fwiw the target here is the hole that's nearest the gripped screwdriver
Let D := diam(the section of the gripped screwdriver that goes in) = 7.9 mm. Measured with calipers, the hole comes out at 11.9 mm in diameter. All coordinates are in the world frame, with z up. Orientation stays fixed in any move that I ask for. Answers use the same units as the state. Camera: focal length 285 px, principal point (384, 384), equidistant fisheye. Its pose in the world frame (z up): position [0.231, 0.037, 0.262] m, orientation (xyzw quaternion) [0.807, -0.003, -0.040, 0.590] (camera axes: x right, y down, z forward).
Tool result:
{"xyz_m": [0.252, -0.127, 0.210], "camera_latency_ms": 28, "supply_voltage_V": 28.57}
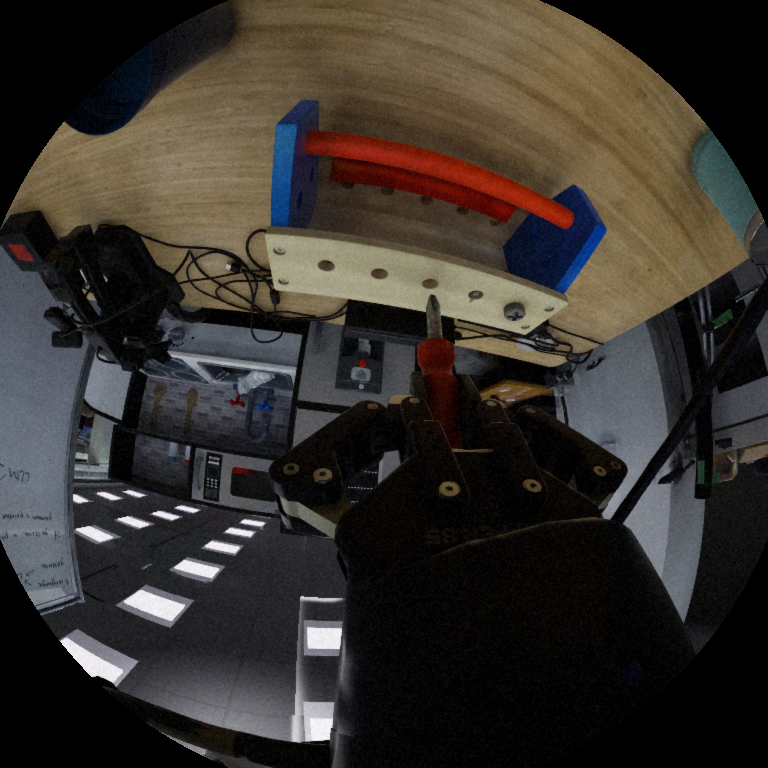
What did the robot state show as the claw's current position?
[0.252, -0.127, 0.210]
